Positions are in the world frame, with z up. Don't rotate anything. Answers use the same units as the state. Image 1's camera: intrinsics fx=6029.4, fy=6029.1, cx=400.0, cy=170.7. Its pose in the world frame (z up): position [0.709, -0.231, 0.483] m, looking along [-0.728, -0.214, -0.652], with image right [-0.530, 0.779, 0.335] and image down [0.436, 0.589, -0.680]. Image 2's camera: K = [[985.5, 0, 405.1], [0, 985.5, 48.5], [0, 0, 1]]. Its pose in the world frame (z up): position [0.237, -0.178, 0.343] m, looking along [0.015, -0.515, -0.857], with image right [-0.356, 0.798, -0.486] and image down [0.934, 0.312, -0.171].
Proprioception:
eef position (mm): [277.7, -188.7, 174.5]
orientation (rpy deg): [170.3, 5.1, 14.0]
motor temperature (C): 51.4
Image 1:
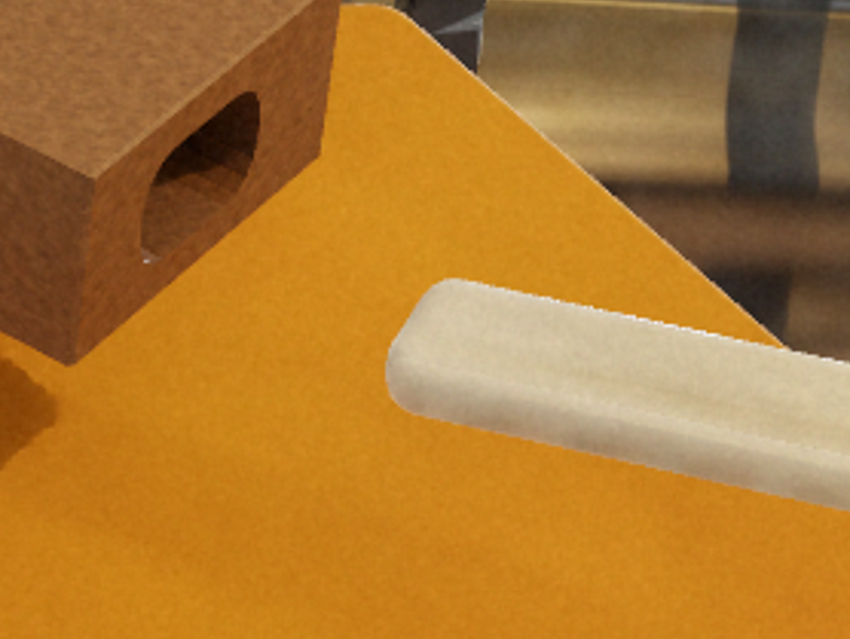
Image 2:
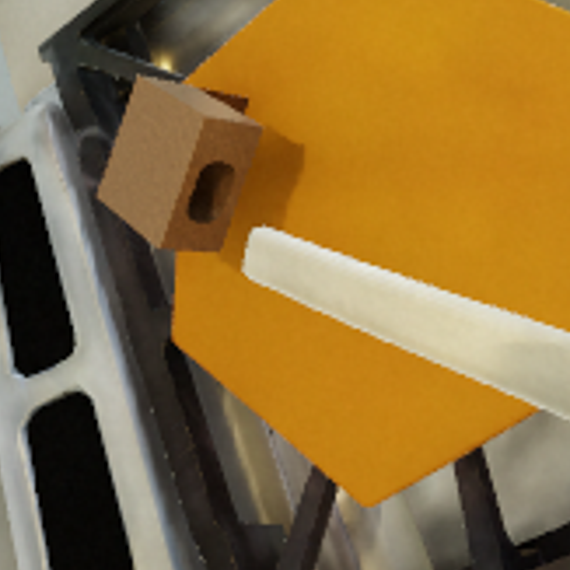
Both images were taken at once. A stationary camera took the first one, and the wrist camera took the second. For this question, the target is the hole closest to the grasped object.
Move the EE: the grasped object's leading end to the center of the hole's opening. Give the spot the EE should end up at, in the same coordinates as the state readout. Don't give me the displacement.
[270.6, -215.6, 168.5]
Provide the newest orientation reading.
[170.3, 5.1, 14.0]
